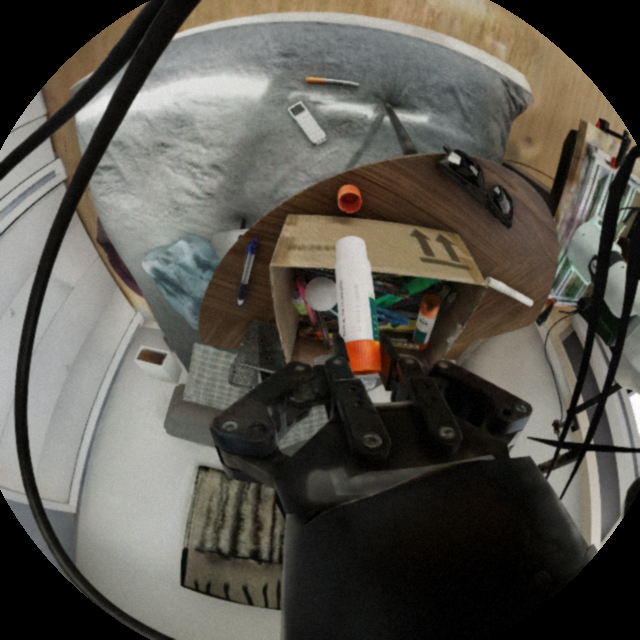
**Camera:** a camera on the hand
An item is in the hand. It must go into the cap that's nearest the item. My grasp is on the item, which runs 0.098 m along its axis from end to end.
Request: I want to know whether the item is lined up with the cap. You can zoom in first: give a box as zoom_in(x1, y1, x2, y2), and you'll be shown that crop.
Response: zoom_in(250, 180, 460, 390)
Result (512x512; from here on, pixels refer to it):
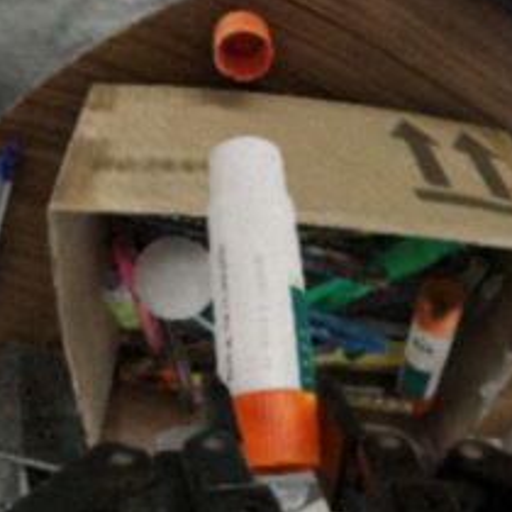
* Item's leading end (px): [244, 159]
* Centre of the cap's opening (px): [243, 55]
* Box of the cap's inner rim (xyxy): [216, 31, 270, 78]
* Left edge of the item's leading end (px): [208, 163]
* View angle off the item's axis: 54°
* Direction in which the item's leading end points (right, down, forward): [-0.03, -0.94, 0.34]
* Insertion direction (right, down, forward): [0.05, -0.77, 0.63]
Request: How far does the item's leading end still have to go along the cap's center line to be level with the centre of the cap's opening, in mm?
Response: Unclear from this far: roughly 80 to 109 mm. A closer look would help.
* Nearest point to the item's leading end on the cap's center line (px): [257, 168]
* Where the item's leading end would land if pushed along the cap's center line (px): [234, 47]
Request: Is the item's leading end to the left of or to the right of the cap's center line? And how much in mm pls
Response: Left, 3.8 mm
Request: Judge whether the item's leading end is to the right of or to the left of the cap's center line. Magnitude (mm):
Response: Left, 3.8 mm
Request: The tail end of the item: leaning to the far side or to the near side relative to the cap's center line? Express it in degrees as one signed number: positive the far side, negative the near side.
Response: +20
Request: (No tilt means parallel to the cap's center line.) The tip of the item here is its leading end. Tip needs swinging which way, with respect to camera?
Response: Away from the camera.
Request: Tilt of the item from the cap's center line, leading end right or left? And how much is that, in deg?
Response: Left, 1°
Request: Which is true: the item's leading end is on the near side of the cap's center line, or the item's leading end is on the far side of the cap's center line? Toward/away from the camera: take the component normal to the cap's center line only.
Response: Near side
